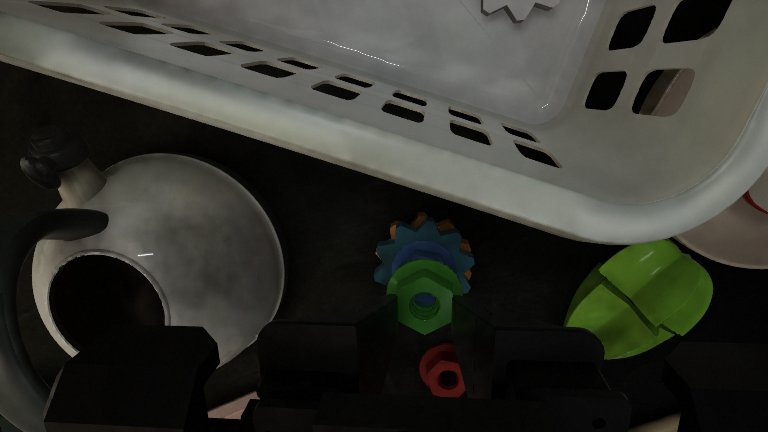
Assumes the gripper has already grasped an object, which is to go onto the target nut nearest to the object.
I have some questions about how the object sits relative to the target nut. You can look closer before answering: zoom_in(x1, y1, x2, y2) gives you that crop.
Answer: zoom_in(360, 220, 490, 350)
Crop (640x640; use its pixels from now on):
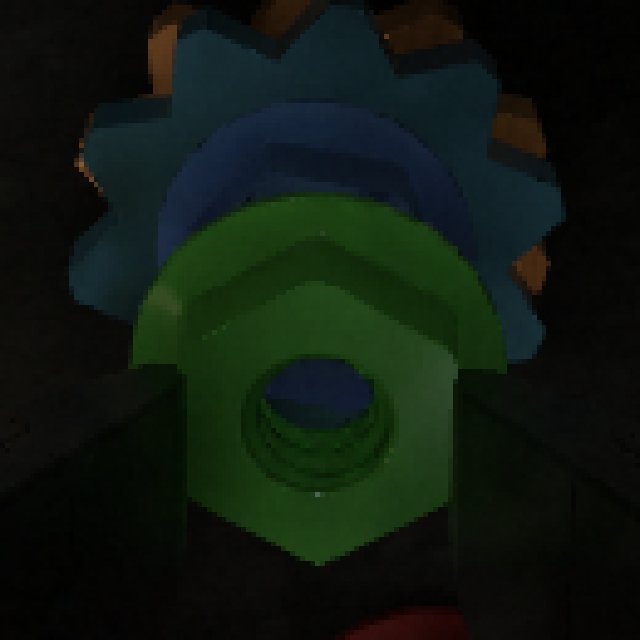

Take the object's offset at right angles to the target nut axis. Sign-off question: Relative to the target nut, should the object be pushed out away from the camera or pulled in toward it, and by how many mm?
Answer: Out away from the camera, 2.9 mm

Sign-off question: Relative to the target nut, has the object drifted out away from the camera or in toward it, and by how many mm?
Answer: In toward the camera, 2.9 mm
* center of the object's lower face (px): (317, 362)
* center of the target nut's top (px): (314, 295)
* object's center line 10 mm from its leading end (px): (317, 413)
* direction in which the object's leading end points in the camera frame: [0.09, -0.27, 0.96]
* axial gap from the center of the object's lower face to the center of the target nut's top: 22.5 mm
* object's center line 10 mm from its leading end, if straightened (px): (318, 411)
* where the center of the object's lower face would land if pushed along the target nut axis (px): (316, 269)
